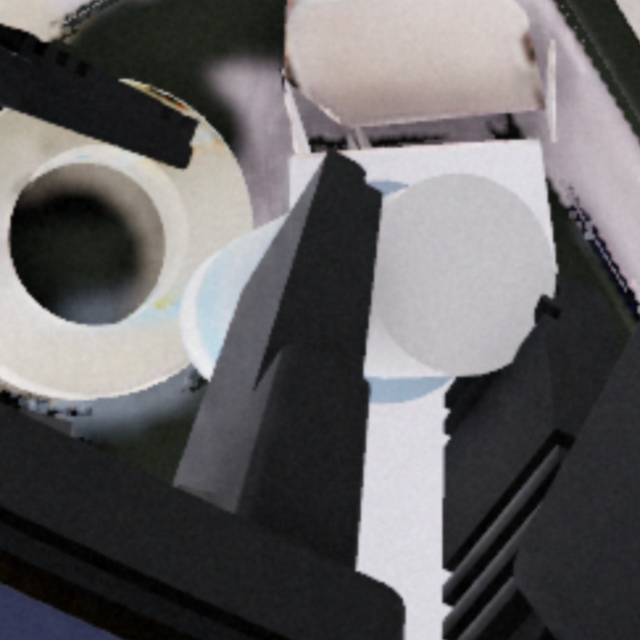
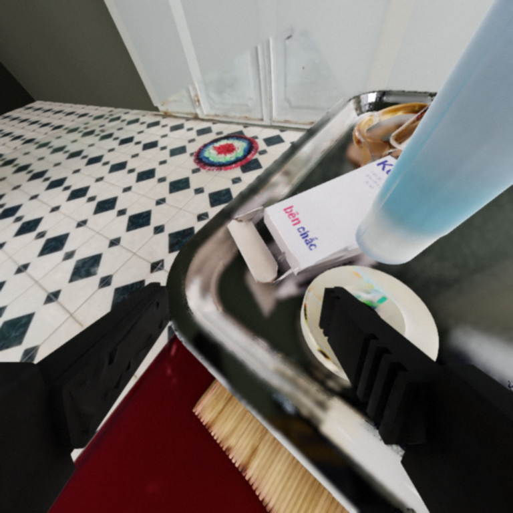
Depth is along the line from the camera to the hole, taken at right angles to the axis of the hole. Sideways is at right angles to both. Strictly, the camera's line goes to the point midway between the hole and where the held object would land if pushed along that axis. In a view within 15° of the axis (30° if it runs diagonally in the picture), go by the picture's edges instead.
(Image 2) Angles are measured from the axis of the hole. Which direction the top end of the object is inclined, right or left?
It is inclined to the right.
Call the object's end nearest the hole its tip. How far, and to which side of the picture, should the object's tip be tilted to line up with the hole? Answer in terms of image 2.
4° to the right
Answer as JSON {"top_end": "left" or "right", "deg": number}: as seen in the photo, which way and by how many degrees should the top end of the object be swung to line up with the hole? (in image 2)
{"top_end": "left", "deg": 4}
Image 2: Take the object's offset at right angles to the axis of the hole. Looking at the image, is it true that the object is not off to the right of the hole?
Yes
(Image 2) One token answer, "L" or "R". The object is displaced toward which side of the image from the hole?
L
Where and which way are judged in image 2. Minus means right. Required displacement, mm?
-12.1 mm
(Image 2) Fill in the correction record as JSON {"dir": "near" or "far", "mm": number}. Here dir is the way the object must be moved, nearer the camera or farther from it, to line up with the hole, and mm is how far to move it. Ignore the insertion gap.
{"dir": "near", "mm": 19.4}
